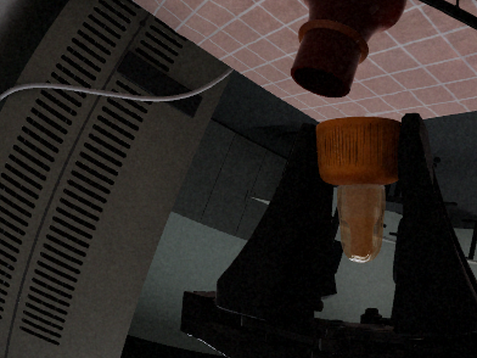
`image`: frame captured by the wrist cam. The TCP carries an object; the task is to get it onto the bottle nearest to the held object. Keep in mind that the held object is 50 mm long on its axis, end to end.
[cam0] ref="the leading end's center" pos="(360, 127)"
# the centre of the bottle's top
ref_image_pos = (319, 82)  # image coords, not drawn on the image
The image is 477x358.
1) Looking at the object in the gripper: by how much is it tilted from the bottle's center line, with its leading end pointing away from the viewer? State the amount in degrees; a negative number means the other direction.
-6

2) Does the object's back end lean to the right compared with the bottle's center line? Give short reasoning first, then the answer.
Leading end at (360, 127)
30 mm back along its center line: (360, 208)
If it were straight, that would be at (337, 204)
The difference has a component of 24.3 px to the right
At about 2.87 px/mm, that's 24.3 / 2.87 = 8.5 mm
Its back end leans asin(8.5 / 30) = 16° that way, so its leading end points to the left
Answer: yes
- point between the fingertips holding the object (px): (363, 128)
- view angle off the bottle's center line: 65°
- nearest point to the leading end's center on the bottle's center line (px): (309, 111)
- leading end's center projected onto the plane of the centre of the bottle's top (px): (368, 97)
